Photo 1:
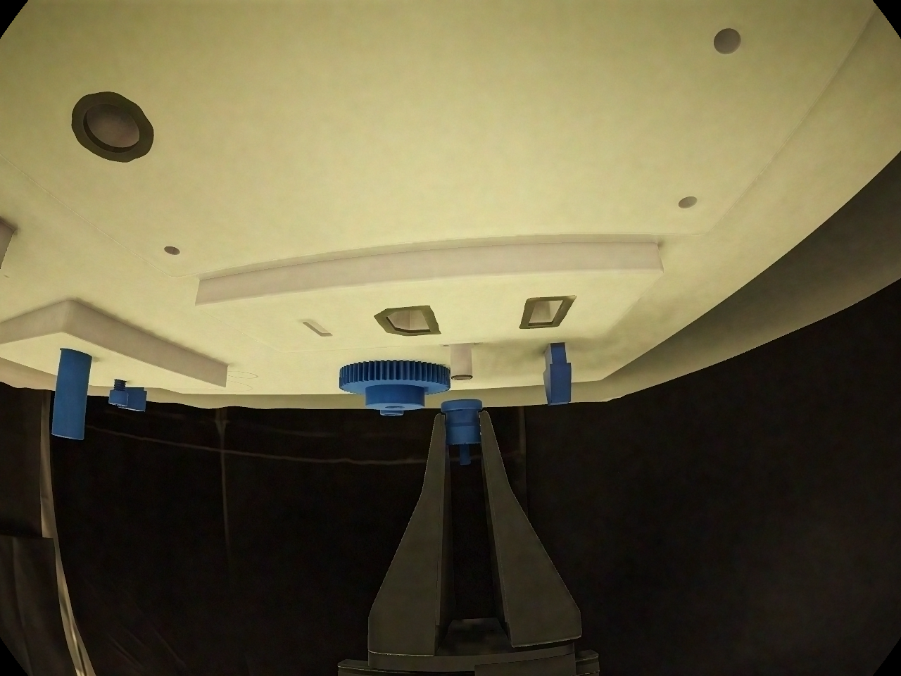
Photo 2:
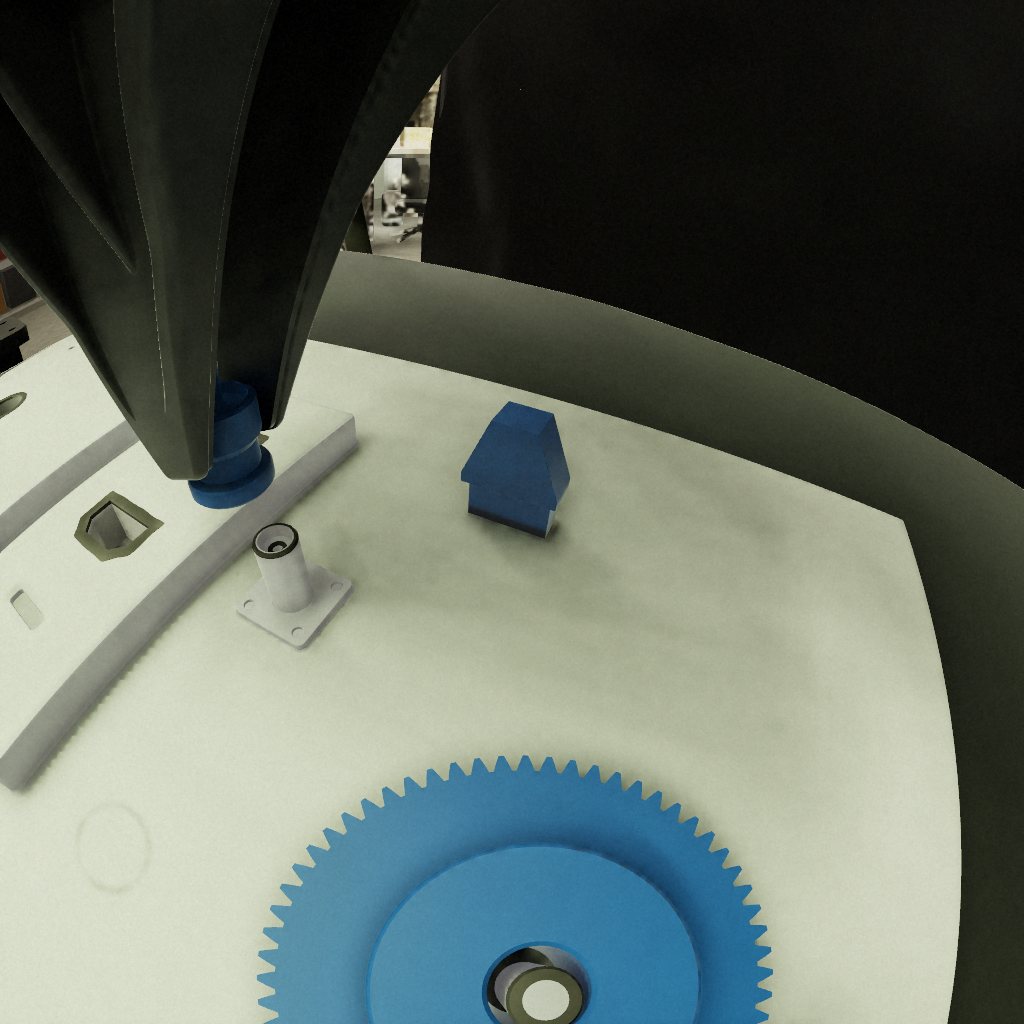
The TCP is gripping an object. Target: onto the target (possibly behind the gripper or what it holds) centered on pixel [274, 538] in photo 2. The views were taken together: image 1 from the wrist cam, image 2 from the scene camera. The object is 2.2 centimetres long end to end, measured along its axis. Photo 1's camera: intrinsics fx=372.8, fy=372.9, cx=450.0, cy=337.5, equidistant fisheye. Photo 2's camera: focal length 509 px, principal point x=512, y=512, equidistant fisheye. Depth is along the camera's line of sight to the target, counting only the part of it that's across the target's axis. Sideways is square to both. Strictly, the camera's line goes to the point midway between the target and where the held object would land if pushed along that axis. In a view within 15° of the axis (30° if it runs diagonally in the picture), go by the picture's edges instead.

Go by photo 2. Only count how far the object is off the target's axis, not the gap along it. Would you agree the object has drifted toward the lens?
No

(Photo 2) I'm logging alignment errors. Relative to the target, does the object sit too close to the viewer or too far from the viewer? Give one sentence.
It sits too far from the viewer.

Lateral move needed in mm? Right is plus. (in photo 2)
4 mm

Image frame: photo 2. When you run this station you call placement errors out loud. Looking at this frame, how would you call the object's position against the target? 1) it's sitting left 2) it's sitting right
1
